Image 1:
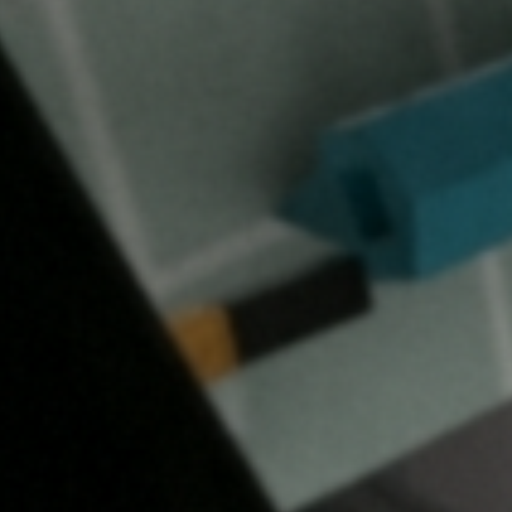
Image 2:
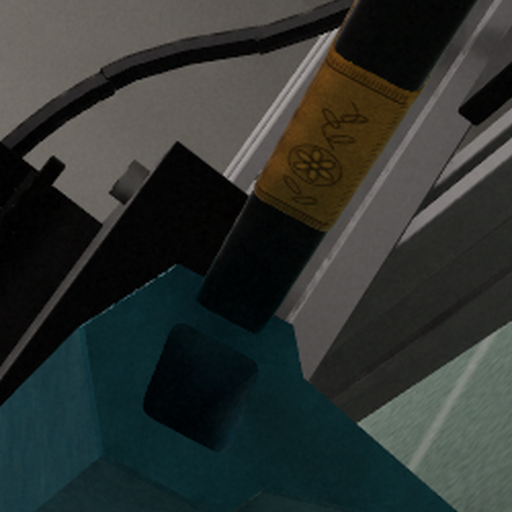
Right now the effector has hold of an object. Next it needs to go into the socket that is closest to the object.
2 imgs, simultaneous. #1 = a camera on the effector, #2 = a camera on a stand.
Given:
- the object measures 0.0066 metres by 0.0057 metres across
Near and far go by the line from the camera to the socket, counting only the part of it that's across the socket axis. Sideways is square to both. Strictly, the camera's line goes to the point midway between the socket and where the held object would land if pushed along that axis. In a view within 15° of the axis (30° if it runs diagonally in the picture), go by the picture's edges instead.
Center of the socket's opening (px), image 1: (367, 206)
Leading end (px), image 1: (356, 280)
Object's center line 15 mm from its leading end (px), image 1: (238, 328)
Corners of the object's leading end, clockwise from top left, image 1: (332, 249), (367, 250), (380, 312), (345, 309)
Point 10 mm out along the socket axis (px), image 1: (284, 241)
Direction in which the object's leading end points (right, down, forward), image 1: [0.76, -0.28, 0.59]
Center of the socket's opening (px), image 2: (201, 387)
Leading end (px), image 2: (242, 288)
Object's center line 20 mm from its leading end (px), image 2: (318, 162)
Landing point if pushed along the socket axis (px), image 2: (217, 310)
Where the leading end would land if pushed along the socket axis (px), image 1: (391, 264)
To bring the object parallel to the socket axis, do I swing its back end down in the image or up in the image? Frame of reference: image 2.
Down
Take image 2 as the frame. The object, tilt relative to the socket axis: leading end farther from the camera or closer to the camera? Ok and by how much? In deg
8 degrees farther
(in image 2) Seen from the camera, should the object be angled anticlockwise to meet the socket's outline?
Yes
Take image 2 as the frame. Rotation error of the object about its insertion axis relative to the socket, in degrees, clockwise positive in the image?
+6
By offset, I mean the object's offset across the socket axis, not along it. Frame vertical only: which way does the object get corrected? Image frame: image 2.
Toward the bottom
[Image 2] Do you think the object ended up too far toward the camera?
No
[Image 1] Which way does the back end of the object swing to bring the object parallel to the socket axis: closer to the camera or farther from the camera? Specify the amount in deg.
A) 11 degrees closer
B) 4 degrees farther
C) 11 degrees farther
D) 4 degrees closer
C
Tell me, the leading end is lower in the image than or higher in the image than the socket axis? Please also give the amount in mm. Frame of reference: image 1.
6.4 mm lower
